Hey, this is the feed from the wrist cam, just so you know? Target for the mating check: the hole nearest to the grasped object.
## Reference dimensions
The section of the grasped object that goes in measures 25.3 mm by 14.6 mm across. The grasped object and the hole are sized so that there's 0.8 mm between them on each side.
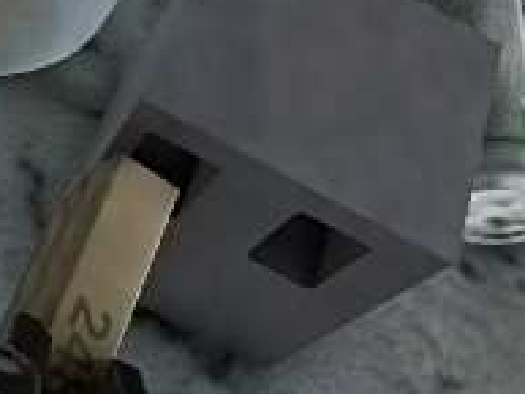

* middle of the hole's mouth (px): [162, 177]
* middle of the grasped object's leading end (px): [121, 182]
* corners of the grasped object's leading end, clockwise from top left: [66, 176], [123, 150], [181, 189], [120, 210]
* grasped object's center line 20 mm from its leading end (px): [82, 270]
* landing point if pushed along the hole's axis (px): [131, 161]
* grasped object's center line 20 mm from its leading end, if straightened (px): [82, 266]
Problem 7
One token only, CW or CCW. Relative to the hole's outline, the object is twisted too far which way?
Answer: CW
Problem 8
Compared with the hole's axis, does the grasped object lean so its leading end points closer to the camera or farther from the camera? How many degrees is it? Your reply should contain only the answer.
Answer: 6° closer
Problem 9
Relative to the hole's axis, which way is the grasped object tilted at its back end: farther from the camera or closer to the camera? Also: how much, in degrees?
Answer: 6° farther
